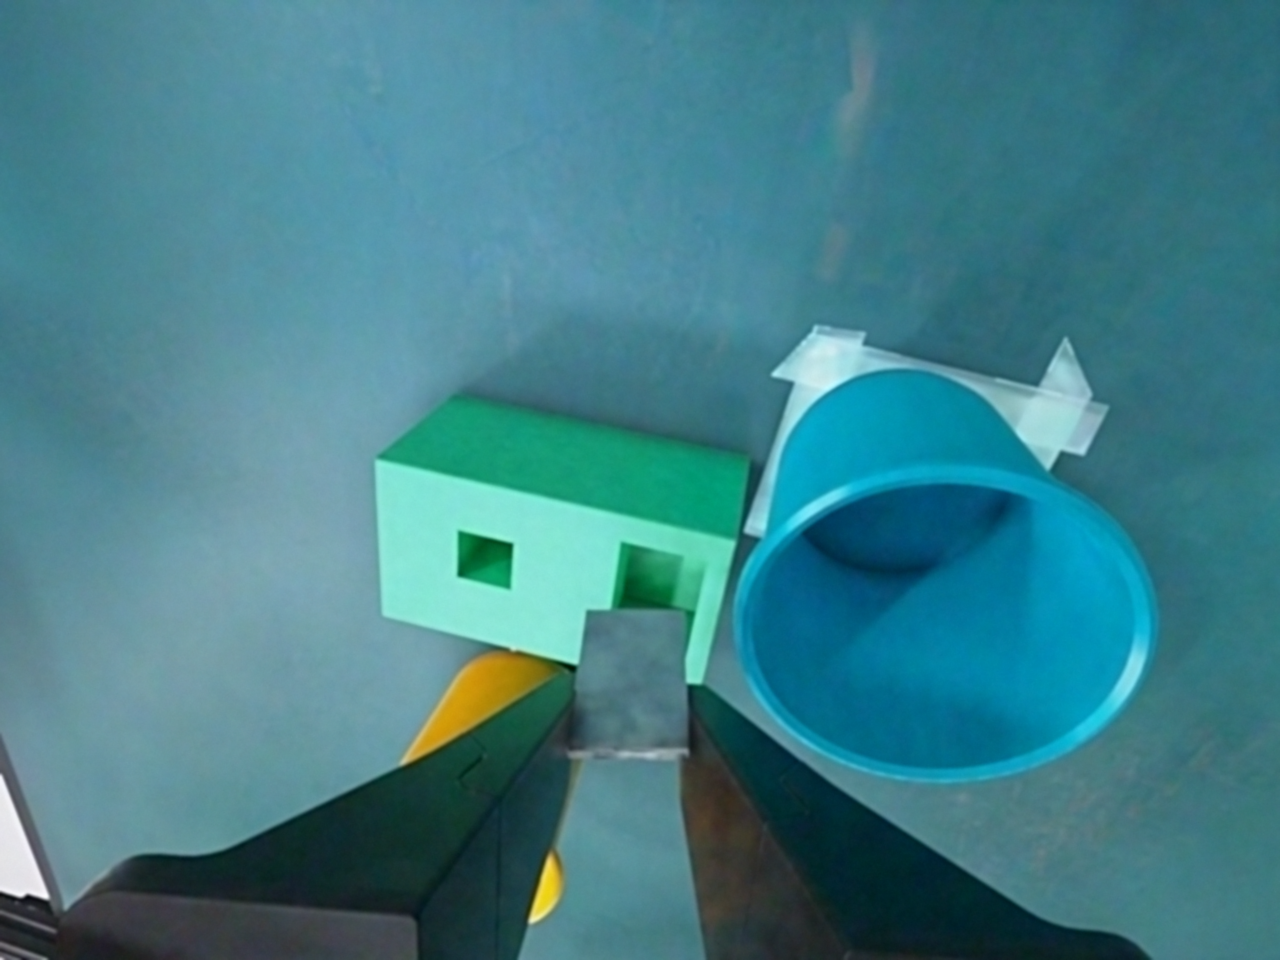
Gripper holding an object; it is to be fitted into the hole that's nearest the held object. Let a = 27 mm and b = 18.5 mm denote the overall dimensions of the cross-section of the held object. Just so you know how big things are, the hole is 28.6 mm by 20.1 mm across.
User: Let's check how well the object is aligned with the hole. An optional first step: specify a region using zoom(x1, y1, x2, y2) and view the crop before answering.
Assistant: zoom(380, 390, 870, 880)
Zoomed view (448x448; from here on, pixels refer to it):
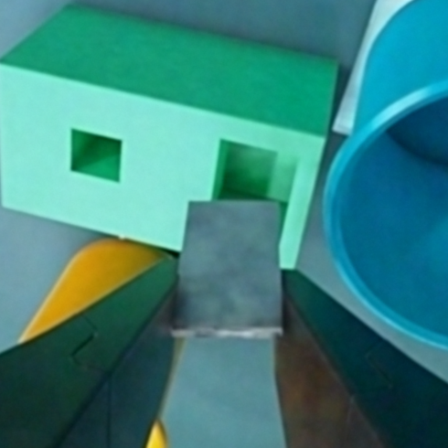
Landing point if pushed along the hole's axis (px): [255, 176]

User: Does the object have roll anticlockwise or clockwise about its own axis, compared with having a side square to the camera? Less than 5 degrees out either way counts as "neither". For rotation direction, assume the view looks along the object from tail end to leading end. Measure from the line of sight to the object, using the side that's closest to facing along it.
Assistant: neither
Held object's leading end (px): [234, 245]
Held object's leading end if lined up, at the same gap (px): [229, 263]
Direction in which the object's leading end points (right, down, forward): [0.04, -0.56, 0.83]

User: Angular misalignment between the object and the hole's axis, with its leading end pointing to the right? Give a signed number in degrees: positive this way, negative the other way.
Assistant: -11

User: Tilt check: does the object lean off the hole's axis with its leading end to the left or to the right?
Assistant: Left

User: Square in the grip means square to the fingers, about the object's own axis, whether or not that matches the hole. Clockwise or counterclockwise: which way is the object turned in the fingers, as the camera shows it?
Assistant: counterclockwise

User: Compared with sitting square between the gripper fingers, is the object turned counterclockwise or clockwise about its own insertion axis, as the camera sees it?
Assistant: Counterclockwise

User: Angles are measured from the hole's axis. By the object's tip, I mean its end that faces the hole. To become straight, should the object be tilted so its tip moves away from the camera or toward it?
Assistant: It should be tilted so its tip moves away from the camera.

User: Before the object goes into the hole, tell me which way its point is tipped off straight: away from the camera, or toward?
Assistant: Toward

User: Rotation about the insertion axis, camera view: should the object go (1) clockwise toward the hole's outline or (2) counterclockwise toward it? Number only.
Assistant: 1
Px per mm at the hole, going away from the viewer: 3.1
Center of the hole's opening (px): [251, 193]
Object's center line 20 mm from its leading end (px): [230, 326]
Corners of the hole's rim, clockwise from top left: [219, 137], [300, 156], [280, 245], [206, 226]

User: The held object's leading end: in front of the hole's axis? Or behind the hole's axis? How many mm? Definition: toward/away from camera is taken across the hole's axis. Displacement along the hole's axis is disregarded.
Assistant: 5 mm in front

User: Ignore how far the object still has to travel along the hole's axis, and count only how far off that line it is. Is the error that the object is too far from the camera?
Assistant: No
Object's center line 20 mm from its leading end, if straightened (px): [213, 316]
